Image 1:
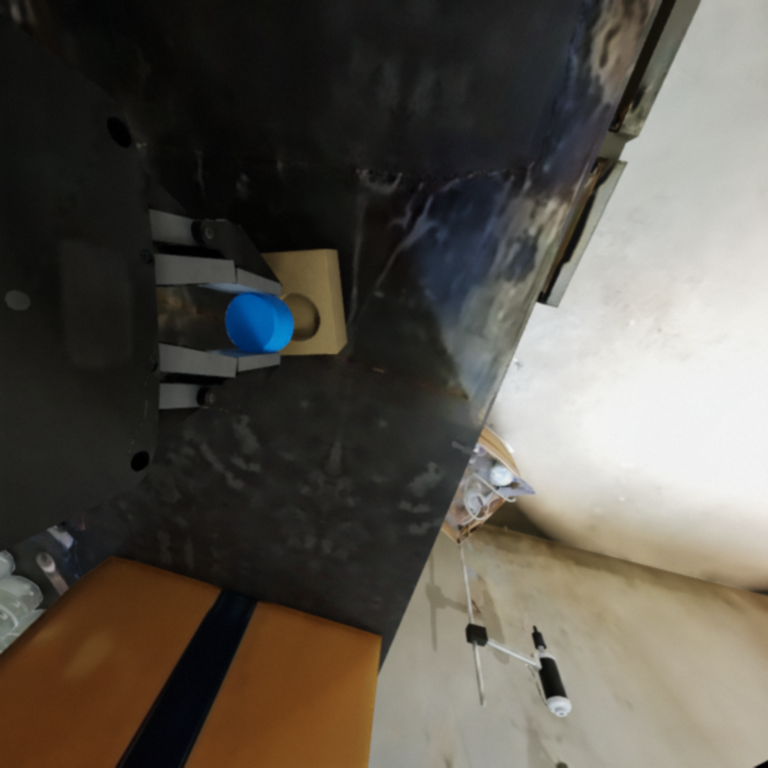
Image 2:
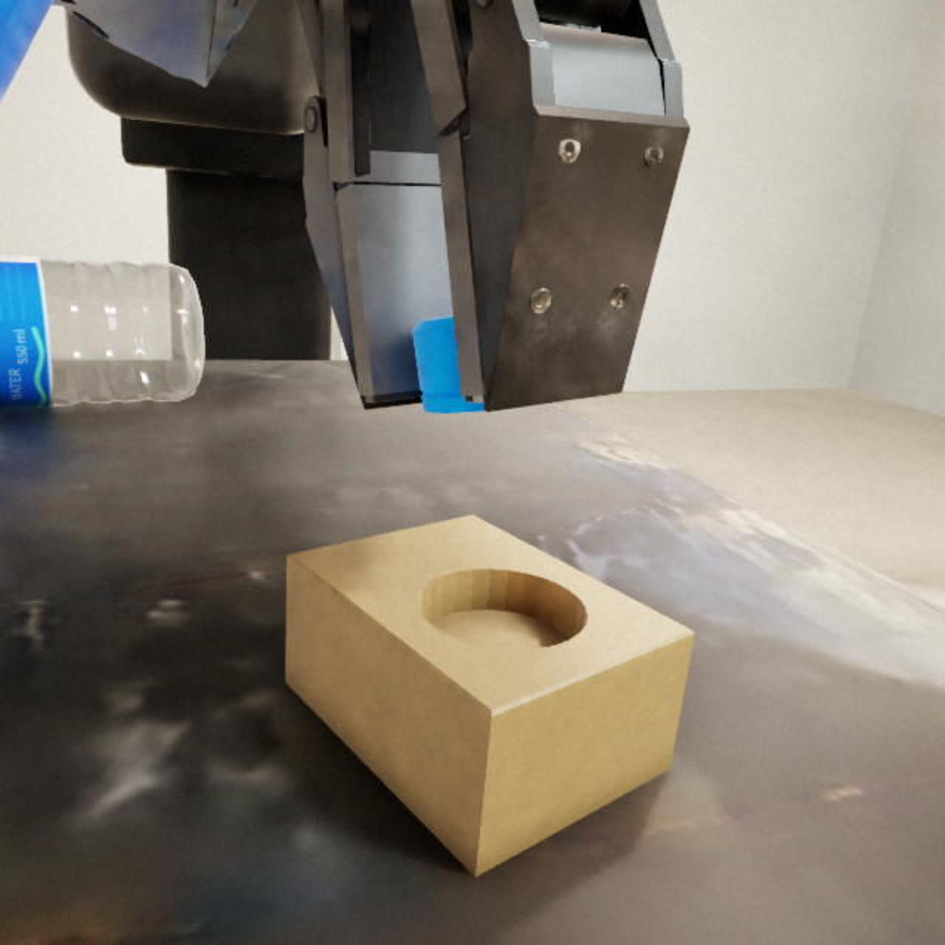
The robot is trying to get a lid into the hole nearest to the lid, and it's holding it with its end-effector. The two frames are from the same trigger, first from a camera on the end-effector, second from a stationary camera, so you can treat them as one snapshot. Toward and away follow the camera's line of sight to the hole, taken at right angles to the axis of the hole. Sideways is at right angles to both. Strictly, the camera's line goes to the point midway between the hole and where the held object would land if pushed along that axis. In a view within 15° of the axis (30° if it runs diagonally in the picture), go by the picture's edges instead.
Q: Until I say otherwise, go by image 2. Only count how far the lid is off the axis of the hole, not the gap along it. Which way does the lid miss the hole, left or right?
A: left
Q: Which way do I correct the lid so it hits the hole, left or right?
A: right
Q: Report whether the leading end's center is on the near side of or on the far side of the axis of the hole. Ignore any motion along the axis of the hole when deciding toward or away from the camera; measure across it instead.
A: Far side
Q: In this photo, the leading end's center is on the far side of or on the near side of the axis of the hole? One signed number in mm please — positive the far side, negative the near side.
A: +2.9
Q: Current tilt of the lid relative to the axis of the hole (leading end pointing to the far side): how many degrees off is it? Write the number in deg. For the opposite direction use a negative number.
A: -6
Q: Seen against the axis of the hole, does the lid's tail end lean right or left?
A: Left
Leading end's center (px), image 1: [268, 324]
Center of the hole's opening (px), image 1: [296, 317]
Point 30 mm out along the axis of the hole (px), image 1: [276, 327]
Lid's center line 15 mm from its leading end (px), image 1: [250, 323]
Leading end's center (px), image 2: [509, 399]
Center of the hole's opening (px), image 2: [502, 605]
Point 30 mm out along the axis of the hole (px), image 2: [518, 450]
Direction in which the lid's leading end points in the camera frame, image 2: [0.15, 0.97, 0.20]
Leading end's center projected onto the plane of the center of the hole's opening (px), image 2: [490, 597]
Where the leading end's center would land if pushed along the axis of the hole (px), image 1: [295, 312]
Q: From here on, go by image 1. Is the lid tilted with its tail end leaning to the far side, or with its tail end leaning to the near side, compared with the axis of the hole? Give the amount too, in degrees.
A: Far side, 1°
